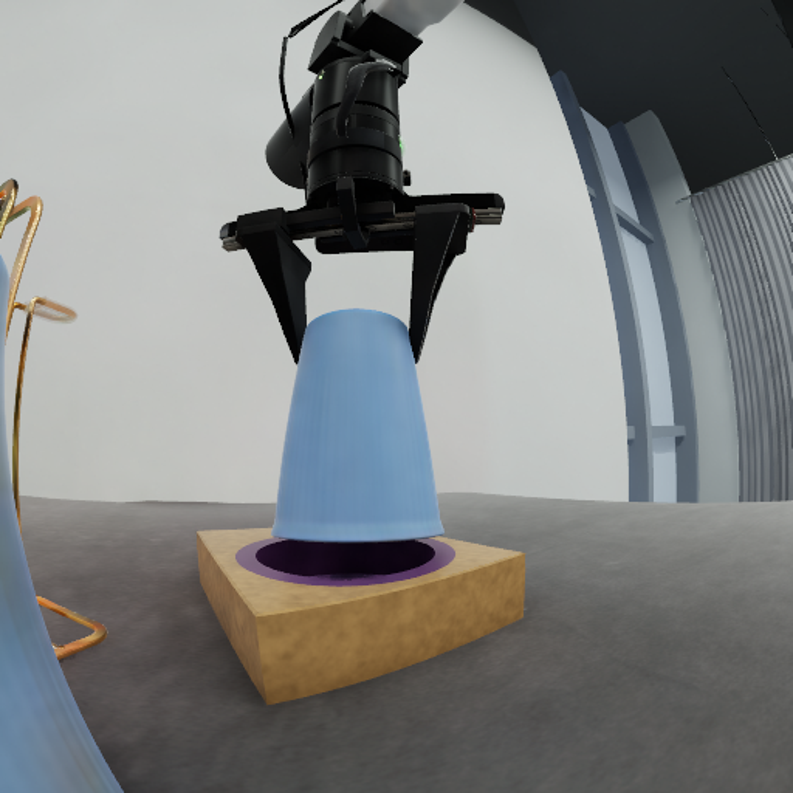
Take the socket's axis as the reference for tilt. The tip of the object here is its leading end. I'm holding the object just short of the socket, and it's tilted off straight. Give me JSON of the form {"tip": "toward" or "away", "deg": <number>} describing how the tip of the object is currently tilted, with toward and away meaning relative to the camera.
{"tip": "toward", "deg": 8}
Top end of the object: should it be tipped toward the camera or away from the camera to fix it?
toward
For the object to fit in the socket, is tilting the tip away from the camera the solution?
Yes
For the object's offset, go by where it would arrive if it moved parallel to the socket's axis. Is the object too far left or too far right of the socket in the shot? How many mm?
Right, 6 mm
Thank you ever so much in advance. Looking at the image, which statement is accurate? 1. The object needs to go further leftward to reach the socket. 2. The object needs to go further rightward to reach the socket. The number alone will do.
1
